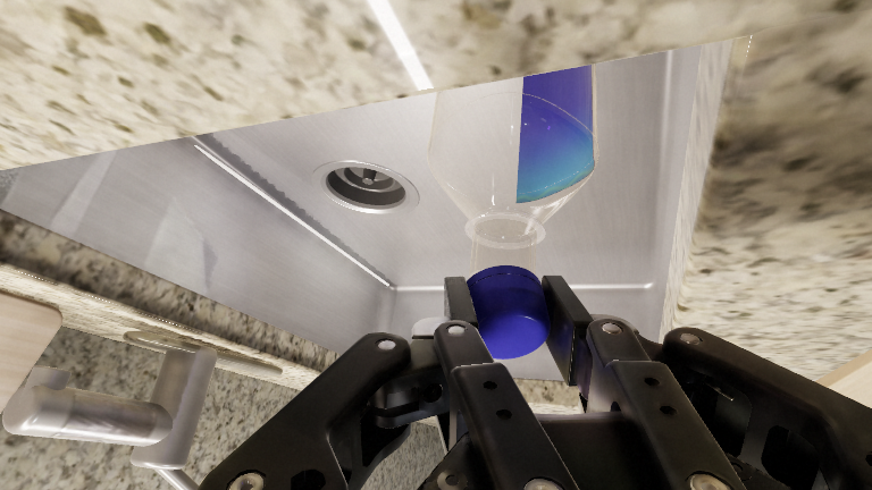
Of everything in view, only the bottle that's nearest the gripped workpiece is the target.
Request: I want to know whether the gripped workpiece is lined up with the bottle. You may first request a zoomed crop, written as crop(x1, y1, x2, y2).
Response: crop(430, 260, 580, 410)
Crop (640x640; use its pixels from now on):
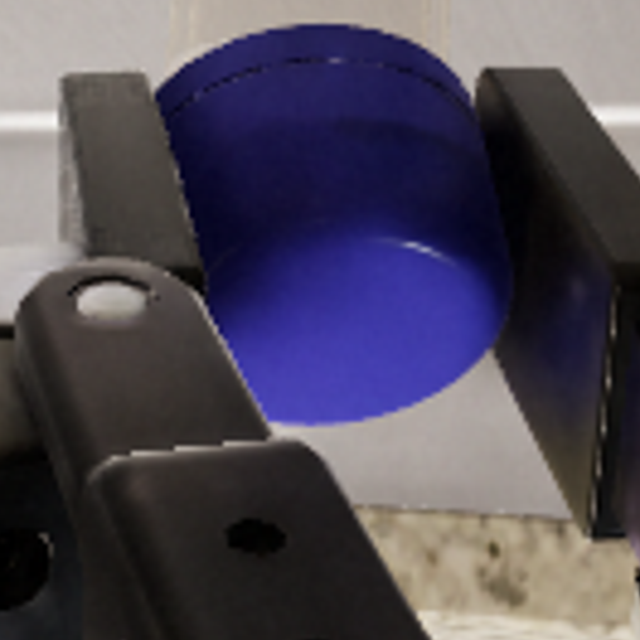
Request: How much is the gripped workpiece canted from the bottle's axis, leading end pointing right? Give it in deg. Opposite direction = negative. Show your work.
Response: Leading end at (300,146)
10 mm back along its center line: (317,237)
If it were straight, that would be at (292,260)
The difference has a component of 23.2 px right
At about 12.28 px/mm, that's 23.2 / 12.28 = 1.9 mm
Its back end leans asin(1.9 / 10) = 11° that way, so its leading end points left
=> -11
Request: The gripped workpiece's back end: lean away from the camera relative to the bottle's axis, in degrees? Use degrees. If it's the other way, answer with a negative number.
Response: -23
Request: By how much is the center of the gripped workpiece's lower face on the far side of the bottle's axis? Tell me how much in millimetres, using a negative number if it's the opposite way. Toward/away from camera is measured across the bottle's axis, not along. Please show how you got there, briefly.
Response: Leading end at (300,146), bottle at (303,89)
Gap along the axis ≈ 7.8 mm
Pushed straight on, it lands at (305,61)
Its miss has a component of 28.3 px towards the camera
Scale that way ≈ 4.01 px/mm
Offset = 28.3 / 4.01 = 7.1 mm
=> -7.1
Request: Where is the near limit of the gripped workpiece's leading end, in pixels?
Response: (293,22)
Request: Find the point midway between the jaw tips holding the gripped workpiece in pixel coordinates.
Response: (299,171)
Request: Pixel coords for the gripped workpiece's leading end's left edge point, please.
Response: (124,156)
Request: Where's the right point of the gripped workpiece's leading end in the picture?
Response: (475,136)
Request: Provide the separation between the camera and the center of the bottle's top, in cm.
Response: 18.3 cm
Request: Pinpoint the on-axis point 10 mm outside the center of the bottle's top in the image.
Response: (296,195)
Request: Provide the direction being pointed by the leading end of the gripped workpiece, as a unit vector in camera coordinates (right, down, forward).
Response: [-0.04, -0.67, 0.74]
